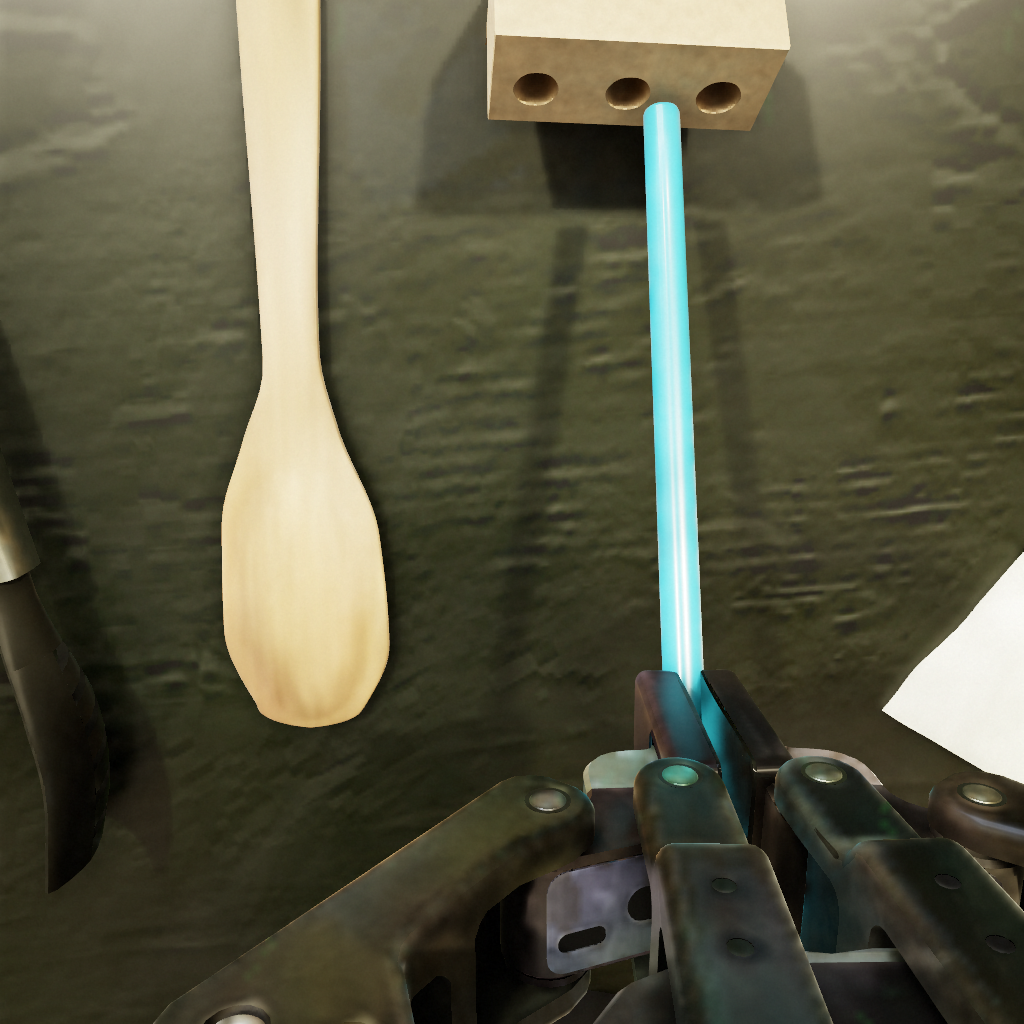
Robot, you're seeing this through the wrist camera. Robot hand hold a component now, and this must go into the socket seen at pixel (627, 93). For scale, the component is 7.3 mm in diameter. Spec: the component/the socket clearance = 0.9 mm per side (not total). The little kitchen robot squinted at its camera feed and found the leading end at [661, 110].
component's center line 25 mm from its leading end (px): [665, 225]
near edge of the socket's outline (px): [626, 77]
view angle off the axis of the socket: 50 degrees
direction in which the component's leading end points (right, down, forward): [-0.01, -0.98, 0.18]
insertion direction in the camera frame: [-0.02, -0.96, 0.28]
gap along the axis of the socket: 2 mm
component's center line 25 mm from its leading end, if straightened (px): [669, 218]
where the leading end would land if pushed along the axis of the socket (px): [660, 101]
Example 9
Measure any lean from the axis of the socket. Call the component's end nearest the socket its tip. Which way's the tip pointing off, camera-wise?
Toward the camera.
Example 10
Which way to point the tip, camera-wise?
Away from the camera.
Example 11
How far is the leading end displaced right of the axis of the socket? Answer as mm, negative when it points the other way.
6
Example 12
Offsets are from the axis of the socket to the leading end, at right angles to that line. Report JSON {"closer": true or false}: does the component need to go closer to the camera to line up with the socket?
{"closer": true}
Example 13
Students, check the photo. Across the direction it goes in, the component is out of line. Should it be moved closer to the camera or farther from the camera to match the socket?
Closer
